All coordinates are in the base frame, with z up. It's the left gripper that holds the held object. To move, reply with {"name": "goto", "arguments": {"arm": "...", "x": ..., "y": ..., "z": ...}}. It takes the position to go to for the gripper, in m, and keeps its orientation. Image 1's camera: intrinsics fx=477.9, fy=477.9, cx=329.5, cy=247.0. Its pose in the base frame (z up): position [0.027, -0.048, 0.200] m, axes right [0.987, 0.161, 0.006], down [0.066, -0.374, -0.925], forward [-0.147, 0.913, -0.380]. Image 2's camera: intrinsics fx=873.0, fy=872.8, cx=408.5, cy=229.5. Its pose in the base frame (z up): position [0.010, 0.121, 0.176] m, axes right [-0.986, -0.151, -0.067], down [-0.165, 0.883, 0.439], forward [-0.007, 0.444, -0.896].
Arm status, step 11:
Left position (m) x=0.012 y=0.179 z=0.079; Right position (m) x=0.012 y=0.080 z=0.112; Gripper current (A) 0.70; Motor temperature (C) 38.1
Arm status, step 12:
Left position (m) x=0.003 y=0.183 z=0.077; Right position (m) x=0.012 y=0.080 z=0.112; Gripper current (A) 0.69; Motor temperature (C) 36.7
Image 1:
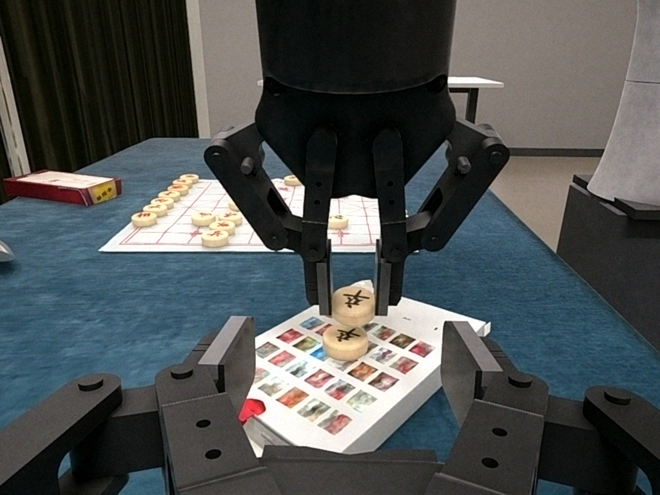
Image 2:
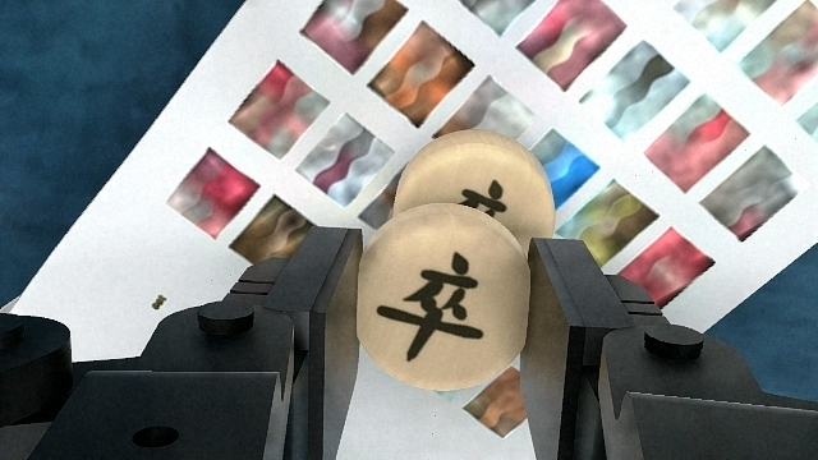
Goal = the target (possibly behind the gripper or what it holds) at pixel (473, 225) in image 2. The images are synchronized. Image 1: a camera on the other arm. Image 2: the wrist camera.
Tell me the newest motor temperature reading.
36.7 C
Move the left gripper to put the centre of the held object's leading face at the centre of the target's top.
{"name": "goto", "arguments": {"arm": "left", "x": -0.001, "y": 0.178, "z": 0.066}}
